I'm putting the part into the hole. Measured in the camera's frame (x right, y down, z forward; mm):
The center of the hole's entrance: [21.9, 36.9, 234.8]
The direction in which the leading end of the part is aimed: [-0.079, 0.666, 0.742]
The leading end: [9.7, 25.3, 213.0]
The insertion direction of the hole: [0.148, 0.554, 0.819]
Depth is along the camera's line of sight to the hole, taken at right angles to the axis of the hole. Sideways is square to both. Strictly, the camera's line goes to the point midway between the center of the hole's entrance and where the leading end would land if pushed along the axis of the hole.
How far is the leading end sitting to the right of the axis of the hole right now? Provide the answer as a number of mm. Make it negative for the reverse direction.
-8.7
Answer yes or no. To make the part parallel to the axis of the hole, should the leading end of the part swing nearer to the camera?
No
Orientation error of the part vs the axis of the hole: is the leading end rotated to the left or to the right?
Left
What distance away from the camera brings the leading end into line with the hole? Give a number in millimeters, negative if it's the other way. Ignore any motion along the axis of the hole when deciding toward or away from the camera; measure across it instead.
1.4
